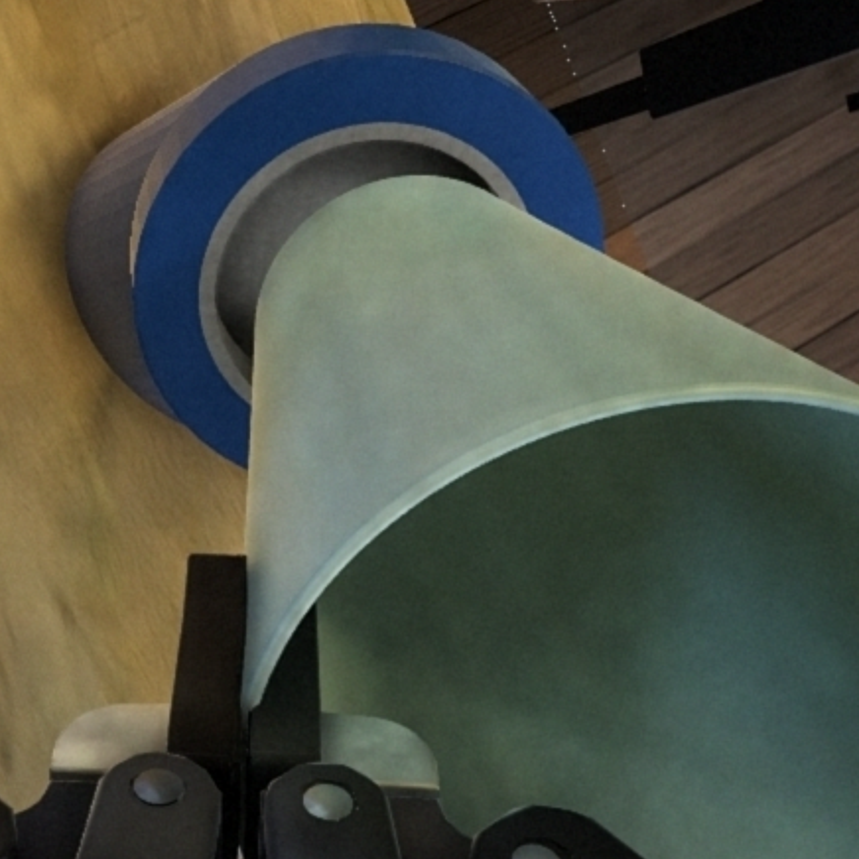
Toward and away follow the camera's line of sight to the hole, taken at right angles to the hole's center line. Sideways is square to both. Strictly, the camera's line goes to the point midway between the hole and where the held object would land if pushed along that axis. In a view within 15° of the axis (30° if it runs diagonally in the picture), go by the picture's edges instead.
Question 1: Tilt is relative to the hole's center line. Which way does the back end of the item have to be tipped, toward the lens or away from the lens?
Away from the lens
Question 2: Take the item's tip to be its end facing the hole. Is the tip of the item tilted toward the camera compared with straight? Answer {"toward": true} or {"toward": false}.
{"toward": false}
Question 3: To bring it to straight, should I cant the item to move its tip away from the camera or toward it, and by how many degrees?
Tip toward the camera, 2°
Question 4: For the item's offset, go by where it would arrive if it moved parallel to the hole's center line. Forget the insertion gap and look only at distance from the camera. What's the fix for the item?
Move it away from the camera.
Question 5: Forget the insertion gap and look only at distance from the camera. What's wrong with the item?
Too close to the camera.
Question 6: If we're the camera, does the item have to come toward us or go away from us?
away from us
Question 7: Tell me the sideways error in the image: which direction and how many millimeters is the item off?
Right, 3.7 mm
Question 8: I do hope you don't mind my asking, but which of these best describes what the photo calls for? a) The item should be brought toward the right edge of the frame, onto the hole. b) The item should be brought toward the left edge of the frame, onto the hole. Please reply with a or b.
b
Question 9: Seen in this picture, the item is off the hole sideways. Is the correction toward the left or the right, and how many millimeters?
Toward the left, 3.7 mm
